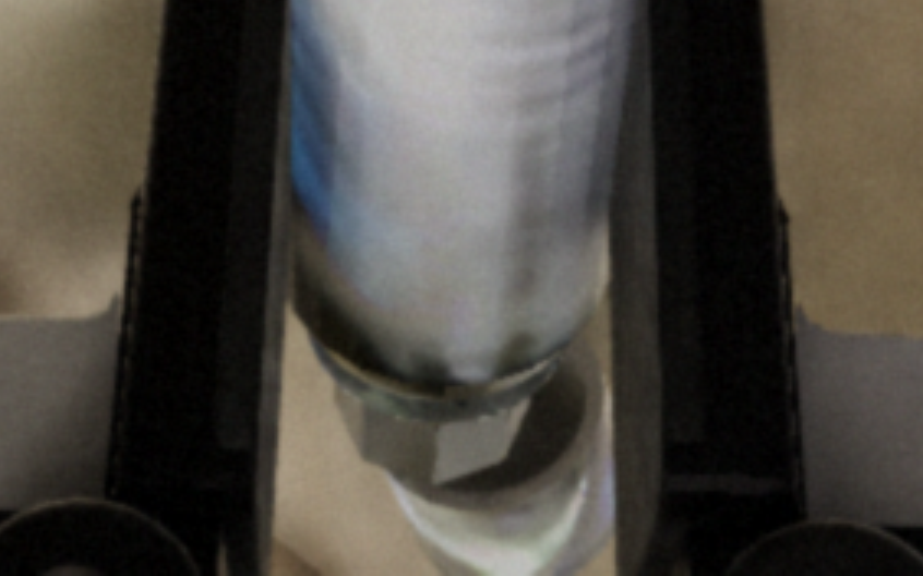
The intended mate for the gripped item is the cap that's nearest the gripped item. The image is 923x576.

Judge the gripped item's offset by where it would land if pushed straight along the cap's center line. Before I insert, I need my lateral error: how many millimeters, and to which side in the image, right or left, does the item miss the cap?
3.6 mm, left

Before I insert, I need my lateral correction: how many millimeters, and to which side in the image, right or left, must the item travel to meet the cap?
3.6 mm, right

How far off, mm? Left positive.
3.6 mm

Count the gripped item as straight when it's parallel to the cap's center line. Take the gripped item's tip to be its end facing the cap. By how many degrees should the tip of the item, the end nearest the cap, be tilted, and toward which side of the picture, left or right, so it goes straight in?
15° to the right

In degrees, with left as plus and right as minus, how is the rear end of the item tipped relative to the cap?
-15°

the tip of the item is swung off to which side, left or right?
left

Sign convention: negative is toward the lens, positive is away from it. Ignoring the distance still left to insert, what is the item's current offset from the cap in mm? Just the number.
-4.0

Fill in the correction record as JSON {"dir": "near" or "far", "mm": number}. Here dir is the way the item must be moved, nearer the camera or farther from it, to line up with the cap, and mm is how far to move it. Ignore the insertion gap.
{"dir": "far", "mm": 4.0}
